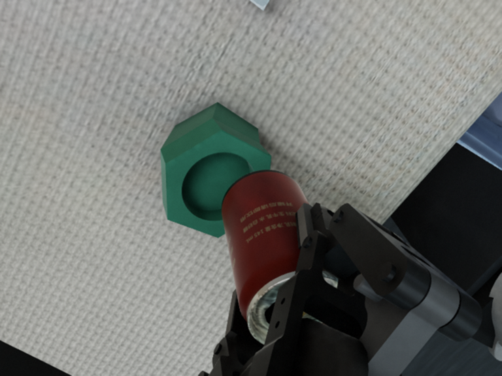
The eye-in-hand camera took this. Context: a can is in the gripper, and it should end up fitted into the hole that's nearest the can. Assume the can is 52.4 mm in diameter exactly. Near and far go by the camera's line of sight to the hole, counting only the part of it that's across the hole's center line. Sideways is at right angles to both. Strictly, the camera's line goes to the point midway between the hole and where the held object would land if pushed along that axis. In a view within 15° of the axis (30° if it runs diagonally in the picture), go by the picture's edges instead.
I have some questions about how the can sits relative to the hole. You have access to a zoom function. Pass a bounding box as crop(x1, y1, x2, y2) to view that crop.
crop(140, 80, 370, 310)
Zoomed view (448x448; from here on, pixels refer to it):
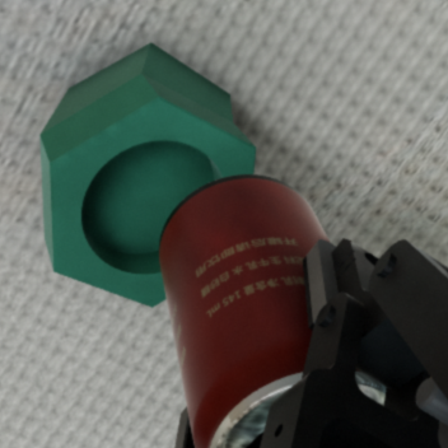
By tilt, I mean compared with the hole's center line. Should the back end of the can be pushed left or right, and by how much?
Right, 9.2°
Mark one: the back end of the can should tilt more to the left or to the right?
right
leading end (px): (238, 244)
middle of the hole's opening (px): (156, 210)
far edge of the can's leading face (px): (270, 298)
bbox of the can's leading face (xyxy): [158, 173, 317, 308]
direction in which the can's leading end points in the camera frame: [-0.17, -0.52, 0.84]
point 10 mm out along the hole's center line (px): (163, 222)
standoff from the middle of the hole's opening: 40.0 mm
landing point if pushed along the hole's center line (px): (201, 190)
